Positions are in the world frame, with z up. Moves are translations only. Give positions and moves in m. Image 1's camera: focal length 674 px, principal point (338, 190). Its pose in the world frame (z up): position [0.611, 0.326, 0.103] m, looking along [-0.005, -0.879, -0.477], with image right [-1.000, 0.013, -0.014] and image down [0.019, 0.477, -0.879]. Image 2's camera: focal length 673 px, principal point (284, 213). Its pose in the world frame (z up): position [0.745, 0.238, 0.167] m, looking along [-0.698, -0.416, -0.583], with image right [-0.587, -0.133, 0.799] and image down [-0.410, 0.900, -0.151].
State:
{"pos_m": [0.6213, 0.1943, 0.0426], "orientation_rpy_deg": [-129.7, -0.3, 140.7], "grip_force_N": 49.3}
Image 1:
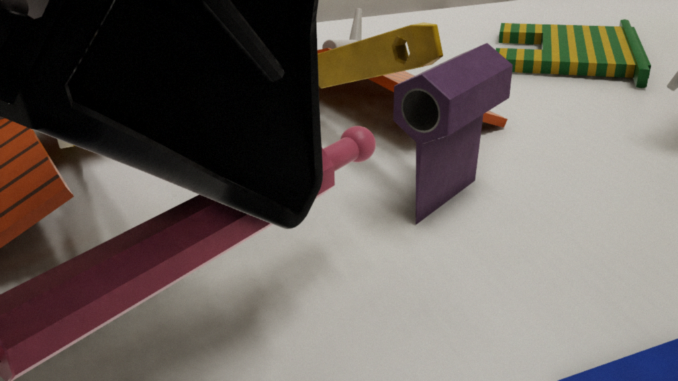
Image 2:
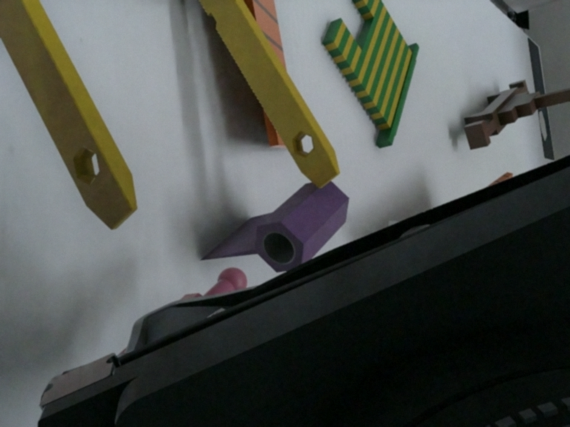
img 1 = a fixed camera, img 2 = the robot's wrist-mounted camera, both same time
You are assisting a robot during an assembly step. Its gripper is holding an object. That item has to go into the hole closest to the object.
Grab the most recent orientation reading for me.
[-129.7, -0.3, 140.7]
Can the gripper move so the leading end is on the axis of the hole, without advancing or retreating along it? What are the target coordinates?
[0.6198, 0.1956, 0.0439]
